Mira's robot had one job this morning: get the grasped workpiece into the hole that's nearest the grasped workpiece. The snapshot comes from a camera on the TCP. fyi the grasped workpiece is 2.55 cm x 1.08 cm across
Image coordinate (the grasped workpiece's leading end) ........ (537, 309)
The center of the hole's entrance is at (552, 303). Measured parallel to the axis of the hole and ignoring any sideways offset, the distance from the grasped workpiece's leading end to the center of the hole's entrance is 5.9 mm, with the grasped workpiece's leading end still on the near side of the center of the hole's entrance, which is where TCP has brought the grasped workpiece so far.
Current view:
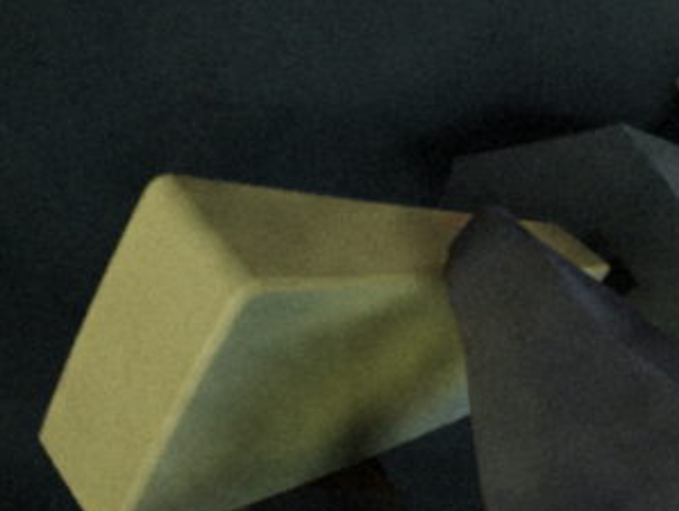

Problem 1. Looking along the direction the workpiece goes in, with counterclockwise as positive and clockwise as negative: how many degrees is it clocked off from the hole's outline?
15°
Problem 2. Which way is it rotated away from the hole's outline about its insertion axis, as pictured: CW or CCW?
CCW
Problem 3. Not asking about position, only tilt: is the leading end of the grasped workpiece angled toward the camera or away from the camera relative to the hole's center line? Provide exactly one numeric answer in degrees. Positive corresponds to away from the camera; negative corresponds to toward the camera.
6
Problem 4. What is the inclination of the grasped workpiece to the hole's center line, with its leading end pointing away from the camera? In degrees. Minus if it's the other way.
6
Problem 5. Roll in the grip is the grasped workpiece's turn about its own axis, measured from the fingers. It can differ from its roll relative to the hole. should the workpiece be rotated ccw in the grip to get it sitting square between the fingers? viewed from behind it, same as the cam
no
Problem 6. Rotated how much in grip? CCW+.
+15°
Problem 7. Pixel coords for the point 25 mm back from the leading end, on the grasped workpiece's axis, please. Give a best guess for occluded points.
(465, 324)
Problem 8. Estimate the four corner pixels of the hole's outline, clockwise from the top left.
(474, 319), (591, 220), (639, 284), (515, 380)
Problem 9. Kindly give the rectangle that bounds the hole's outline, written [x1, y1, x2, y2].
[474, 220, 639, 380]
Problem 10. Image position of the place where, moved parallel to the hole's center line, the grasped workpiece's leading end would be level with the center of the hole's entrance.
(553, 306)
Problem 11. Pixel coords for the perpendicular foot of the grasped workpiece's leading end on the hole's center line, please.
(536, 307)
